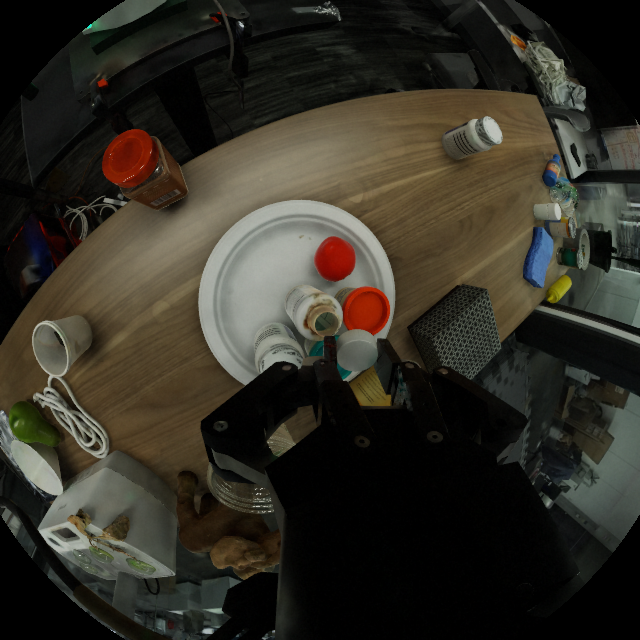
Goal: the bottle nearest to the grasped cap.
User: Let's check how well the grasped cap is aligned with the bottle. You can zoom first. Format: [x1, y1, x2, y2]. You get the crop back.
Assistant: [300, 290, 400, 390]
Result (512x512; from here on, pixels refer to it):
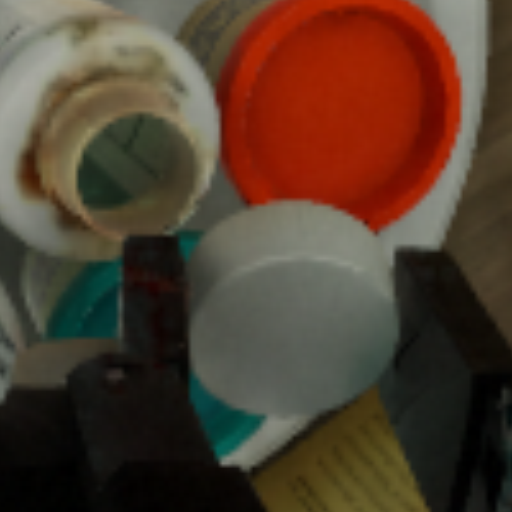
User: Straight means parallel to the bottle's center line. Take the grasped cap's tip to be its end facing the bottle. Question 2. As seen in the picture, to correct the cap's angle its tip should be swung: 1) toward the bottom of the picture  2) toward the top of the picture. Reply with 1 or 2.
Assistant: 1
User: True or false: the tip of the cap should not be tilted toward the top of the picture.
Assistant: True
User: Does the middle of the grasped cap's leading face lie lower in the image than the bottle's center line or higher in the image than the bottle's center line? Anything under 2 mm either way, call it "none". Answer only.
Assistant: lower
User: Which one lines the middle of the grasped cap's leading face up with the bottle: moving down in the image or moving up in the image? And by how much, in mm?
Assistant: 5 mm up
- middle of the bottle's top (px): (138, 175)
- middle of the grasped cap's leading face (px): (285, 285)
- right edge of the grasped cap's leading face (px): (387, 292)
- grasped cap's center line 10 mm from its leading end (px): (292, 336)
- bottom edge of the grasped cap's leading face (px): (277, 364)
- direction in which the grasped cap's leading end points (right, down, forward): [0.02, -0.54, 0.84]
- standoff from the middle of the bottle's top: 37 mm
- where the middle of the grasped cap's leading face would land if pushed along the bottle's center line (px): (194, 205)
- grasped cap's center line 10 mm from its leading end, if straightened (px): (315, 312)
